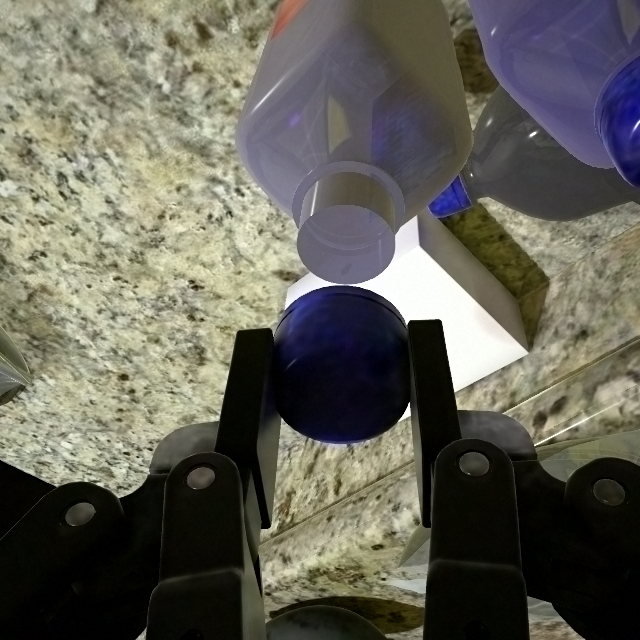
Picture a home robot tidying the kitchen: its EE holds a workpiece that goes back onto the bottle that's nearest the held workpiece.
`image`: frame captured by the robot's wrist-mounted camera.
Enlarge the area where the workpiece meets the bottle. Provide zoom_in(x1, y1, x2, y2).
zoom_in(180, 110, 560, 490)
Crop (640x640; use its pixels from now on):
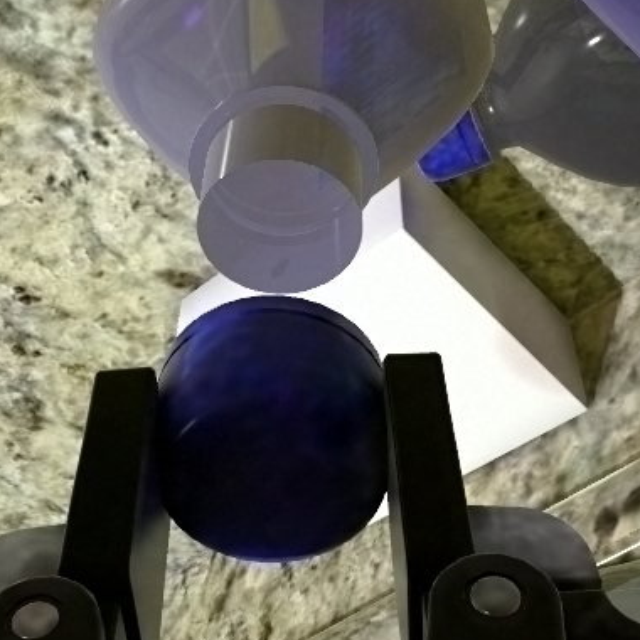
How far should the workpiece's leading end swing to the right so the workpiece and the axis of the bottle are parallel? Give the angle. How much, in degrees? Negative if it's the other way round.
1
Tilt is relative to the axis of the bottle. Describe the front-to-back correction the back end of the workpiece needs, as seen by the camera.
Leaning away from the camera
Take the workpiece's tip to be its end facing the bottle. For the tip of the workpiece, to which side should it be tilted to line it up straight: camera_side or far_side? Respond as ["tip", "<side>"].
["tip", "camera_side"]
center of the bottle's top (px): x=279, y=230
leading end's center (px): x=272, y=391
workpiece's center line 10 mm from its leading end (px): x=271, y=437
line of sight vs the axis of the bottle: 37°
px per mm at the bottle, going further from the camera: 5.2
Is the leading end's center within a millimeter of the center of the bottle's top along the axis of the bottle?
no
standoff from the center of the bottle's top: 35.3 mm
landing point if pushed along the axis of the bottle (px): x=280, y=234
